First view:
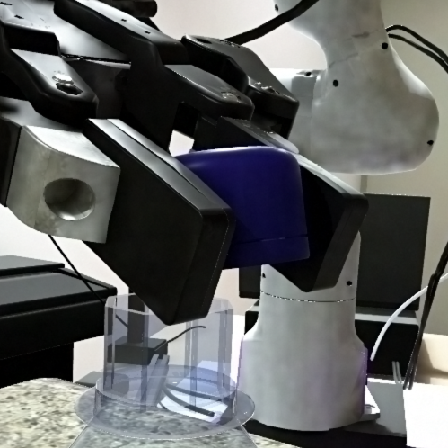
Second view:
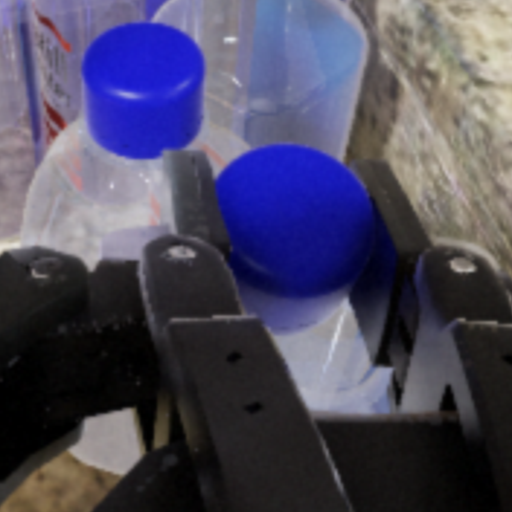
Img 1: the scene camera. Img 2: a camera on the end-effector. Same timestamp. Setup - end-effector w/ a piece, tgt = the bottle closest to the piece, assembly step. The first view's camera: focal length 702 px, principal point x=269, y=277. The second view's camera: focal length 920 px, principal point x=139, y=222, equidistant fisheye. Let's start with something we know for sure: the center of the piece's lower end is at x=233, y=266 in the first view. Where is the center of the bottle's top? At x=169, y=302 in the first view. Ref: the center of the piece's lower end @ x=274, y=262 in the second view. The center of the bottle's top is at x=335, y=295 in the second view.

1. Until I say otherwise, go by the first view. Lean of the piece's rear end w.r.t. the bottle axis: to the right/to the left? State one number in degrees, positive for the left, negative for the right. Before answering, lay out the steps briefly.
Bottom at x=233, y=266
20 mm back along its center line: x=220, y=160
If it were straight, that would be at x=238, y=159
The difference has a component of 17.3 px to the left
At about 5.38 px/mm, that's 17.3 / 5.38 = 3.2 mm
Its rear end leans asin(3.2 / 20) = 9° that way, so its bottom points to the right
Answer: 9

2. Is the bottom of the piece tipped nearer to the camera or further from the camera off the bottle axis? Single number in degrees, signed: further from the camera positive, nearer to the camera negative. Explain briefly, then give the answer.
If it were straight, the piece would be seen about 83° from end-on
It's seen about 89° from end-on
Its rear end leans 89 - 83 = 6° further from the camera, so its bottom points nearer to the camera
Answer: -6

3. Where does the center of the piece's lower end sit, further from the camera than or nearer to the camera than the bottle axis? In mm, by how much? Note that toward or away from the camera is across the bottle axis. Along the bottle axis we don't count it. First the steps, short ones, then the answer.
The first view: bottom at x=233, y=266, bottle at x=169, y=302
The second view: bottom at x=274, y=262, bottle at x=335, y=295
Let g be the gap along the axis, d the offset away from the first view's camera, and s the offset to the right in the first view
s ≈ 11.3 mm
In the first view it looks 7.1 mm out along the axis: 0.98 g + 0.18 d - 0.01 s = 7.1
In the second view it looks 2.7 mm out along the axis: 0.58 g - 0.76 d + 0.28 s = 2.7
Solving: g = 6.4 mm, d = 5.5 mm
Answer: further, 5.5 mm
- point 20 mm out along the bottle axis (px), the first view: x=173, y=190
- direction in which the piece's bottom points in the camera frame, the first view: [0.12, 0.99, 0.04]
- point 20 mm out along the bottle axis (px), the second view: x=354, y=230
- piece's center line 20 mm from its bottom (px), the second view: x=295, y=210
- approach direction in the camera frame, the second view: [0.01, 0.62, 0.78]
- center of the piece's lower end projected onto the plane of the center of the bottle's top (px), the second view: x=270, y=281
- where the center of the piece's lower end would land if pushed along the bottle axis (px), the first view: x=231, y=299
